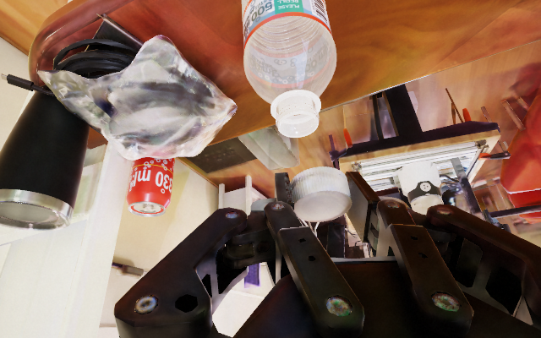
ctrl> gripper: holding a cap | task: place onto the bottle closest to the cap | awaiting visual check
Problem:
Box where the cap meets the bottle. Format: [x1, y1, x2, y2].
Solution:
[190, 60, 400, 270]
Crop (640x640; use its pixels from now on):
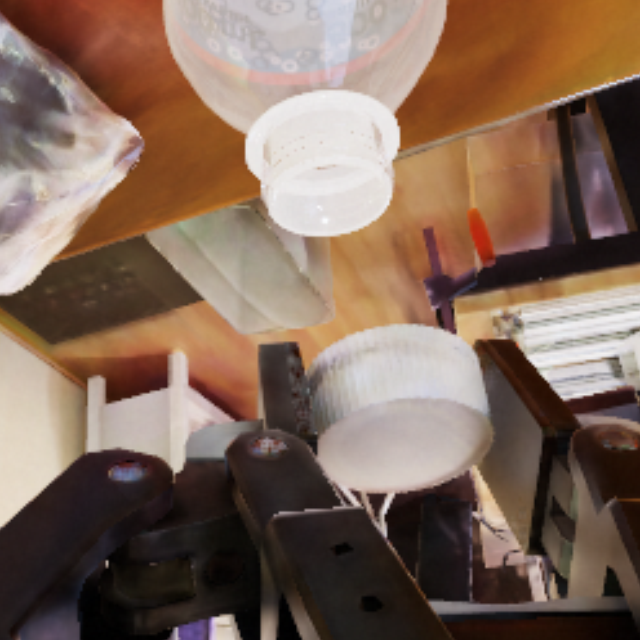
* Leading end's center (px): (389, 378)
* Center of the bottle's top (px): (329, 201)
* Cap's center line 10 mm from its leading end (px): (398, 426)
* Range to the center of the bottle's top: 19.5 cm
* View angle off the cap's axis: 54°
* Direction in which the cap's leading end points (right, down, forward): [-0.05, -0.77, 0.64]
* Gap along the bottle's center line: 43 mm
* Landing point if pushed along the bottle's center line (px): (359, 180)
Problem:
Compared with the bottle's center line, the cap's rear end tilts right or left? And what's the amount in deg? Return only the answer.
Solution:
Right, 1°
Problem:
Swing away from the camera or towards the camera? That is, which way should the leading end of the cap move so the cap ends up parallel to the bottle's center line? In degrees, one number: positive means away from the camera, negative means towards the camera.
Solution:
-10
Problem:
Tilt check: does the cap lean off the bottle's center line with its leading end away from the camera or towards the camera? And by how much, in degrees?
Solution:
Away, 10°
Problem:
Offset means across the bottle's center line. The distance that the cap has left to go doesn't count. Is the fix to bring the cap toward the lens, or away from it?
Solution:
Away from the lens, 5 mm.
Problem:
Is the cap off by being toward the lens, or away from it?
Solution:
Toward the lens, 5 mm.
